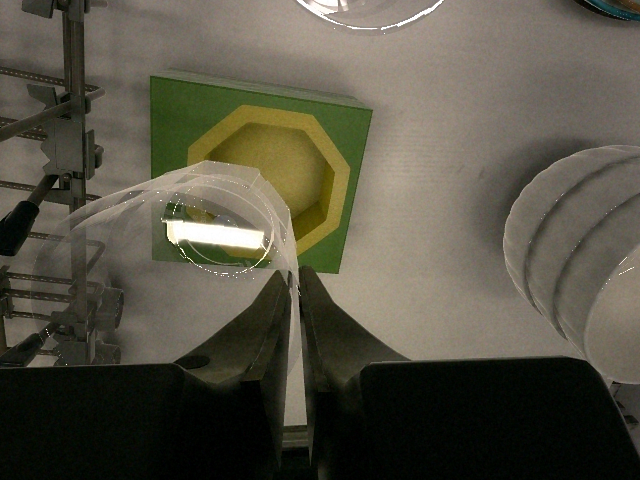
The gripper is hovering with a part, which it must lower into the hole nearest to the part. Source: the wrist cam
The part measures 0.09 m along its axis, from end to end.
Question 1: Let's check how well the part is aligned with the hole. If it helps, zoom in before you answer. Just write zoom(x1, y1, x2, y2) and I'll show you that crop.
zoom(30, 10, 370, 350)
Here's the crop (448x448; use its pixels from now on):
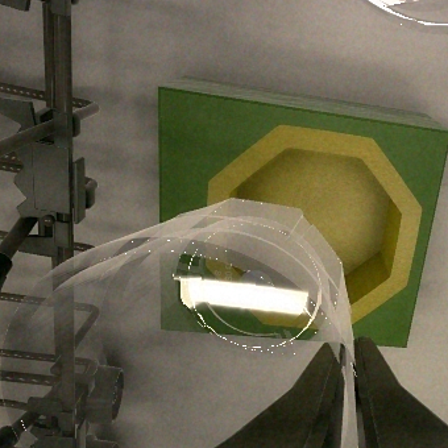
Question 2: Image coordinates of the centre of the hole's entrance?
[314, 237]
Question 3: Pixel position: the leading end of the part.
[259, 280]
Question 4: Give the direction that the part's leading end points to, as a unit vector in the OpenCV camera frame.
[-0.01, -0.38, 0.93]
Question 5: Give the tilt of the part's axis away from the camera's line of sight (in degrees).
23°
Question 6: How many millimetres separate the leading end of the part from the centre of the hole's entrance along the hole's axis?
16.6 mm
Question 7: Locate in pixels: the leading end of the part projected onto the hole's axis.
[315, 252]
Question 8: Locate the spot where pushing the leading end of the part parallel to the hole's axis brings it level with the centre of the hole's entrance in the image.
[262, 264]
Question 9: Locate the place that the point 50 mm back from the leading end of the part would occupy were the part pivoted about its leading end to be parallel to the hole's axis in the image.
[248, 347]
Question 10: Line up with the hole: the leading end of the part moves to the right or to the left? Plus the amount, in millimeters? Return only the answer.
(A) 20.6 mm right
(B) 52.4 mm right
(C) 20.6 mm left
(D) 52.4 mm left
A
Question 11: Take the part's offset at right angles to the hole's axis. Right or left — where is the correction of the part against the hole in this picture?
Right
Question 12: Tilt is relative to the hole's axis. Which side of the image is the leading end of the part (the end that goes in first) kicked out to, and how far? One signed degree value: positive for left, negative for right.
-7°
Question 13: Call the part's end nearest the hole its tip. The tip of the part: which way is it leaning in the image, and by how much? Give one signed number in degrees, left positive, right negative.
-7°
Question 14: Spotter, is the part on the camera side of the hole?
No
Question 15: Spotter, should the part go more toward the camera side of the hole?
Yes
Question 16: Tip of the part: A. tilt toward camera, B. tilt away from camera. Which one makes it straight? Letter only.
A
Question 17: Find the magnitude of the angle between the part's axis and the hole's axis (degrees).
8°
